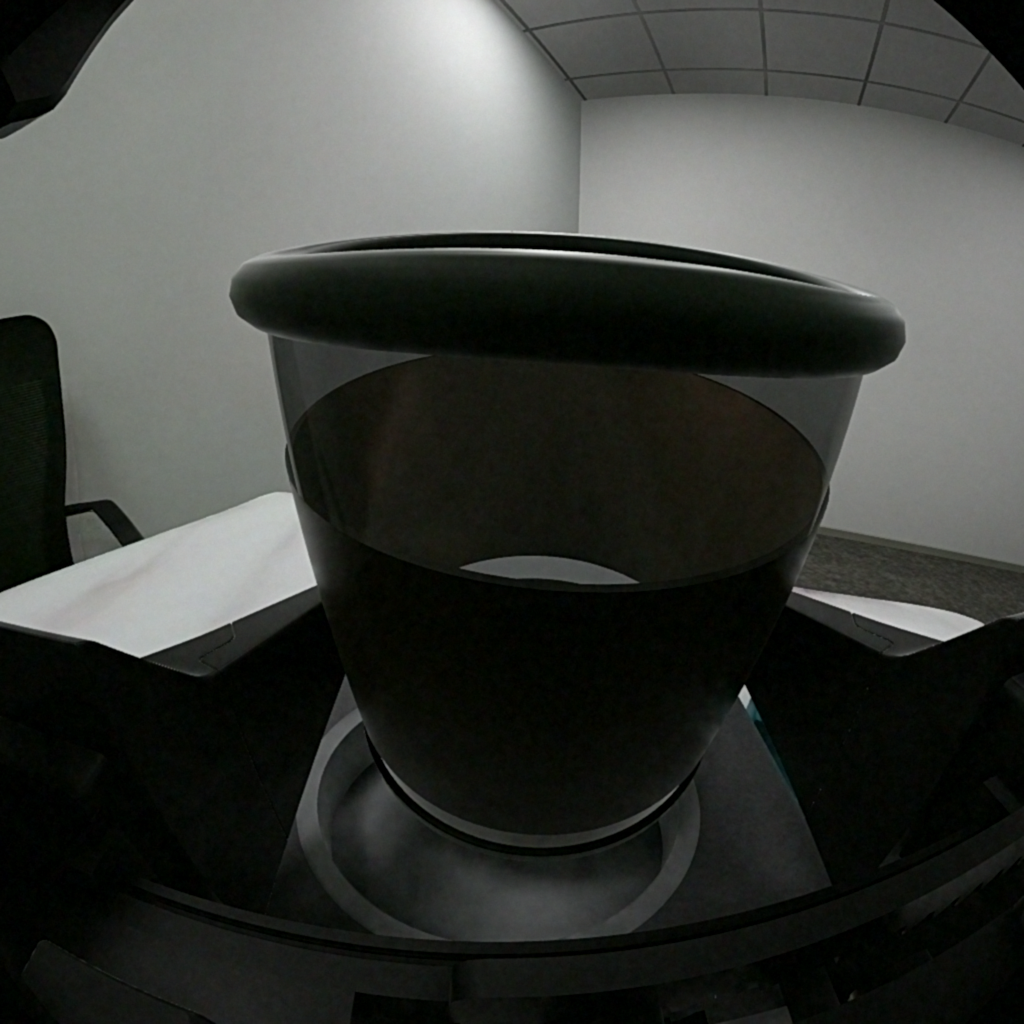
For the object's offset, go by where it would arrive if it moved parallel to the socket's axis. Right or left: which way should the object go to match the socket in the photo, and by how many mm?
Left, 7.9 mm
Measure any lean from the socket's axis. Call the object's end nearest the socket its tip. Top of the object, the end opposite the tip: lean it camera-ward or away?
Away
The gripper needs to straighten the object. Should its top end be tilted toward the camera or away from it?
away
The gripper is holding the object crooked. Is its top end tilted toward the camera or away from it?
toward
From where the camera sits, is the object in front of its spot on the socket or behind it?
behind
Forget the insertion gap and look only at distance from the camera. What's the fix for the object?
Move it toward the camera.
